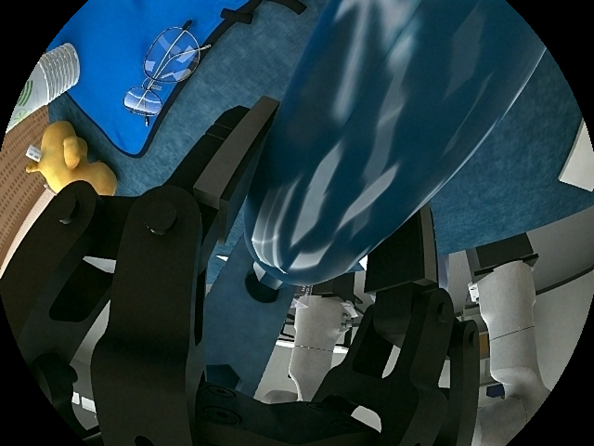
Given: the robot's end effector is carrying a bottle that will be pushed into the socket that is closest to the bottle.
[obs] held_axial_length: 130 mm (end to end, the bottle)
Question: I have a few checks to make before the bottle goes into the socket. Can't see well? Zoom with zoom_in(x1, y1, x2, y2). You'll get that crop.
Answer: zoom_in(140, 90, 400, 350)
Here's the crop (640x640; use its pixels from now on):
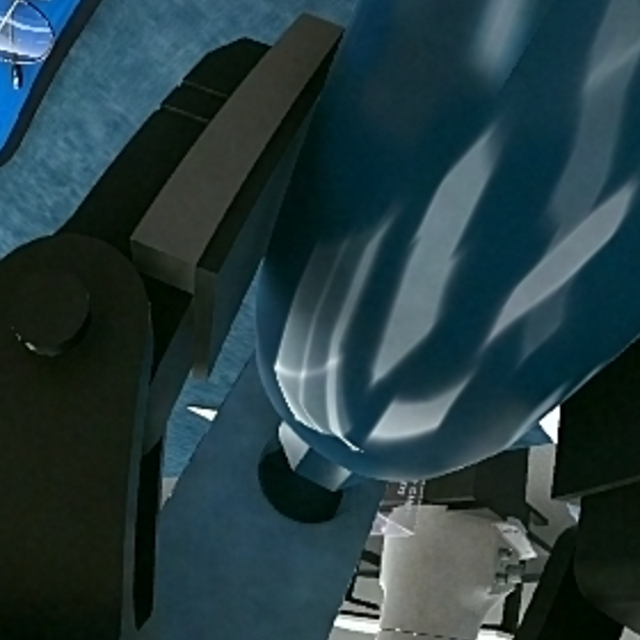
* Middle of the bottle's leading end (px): (331, 439)
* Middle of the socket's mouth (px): (311, 471)
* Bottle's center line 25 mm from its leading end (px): (378, 372)
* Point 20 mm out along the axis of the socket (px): (334, 440)
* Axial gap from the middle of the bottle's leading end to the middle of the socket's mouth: 12.2 mm
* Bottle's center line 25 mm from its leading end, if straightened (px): (371, 384)
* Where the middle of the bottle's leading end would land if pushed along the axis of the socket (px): (318, 457)
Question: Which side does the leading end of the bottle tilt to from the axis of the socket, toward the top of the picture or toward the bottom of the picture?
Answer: Down
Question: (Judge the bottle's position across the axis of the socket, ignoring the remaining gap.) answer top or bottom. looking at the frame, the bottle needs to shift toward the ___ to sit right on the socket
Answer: bottom
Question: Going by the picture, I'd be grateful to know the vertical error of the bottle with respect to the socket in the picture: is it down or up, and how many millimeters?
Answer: Up, 3.3 mm
